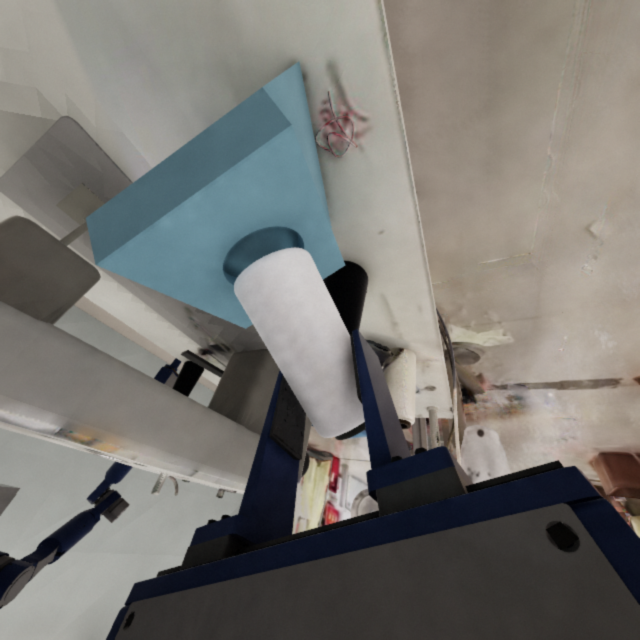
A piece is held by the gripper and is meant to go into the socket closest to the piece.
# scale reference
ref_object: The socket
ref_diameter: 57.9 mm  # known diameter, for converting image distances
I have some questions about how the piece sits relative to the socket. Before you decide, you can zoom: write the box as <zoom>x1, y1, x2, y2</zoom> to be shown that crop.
<zoom>90, 210, 400, 520</zoom>
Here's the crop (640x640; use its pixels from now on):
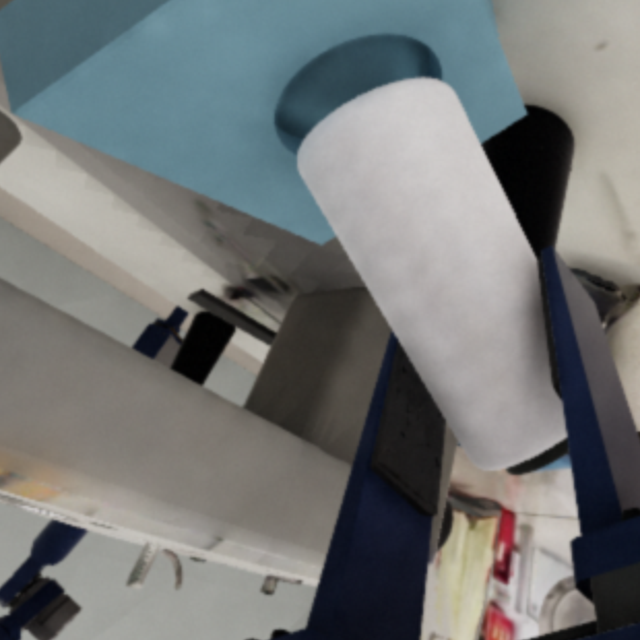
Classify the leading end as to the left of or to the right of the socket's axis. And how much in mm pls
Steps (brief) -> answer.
Leading end at (373, 124), socket at (363, 105)
Gap along the axis ≈ 8.4 mm
Pushed straight in, it lands at (363, 105)
Its miss has a component of 0.3 px to the right
Scale that way ≈ 3.04 px/mm
Offset = 0.3 / 3.04 = 0.1 mm
Answer: right, 0.1 mm
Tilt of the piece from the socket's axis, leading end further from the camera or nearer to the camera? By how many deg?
nearer, 13°
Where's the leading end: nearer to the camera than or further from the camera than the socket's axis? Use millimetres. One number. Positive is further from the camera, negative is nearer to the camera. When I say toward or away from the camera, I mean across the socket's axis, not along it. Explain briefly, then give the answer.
Leading end at (373, 124), socket at (363, 105)
Gap along the axis ≈ 8.4 mm
Pushed straight in, it lands at (363, 105)
Its miss has a component of 0.5 px further from the camera
Scale that way ≈ 1.92 px/mm
Offset = 0.5 / 1.92 = 0.3 mm
Answer: 0.3
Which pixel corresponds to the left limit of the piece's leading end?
(300, 162)
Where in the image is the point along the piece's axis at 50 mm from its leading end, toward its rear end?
(446, 259)
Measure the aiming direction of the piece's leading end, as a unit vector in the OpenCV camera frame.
[-0.48, -0.87, 0.13]
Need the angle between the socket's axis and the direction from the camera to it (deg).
52°
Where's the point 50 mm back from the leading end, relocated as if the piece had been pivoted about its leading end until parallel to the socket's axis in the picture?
(441, 252)
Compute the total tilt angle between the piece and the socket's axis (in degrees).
13°
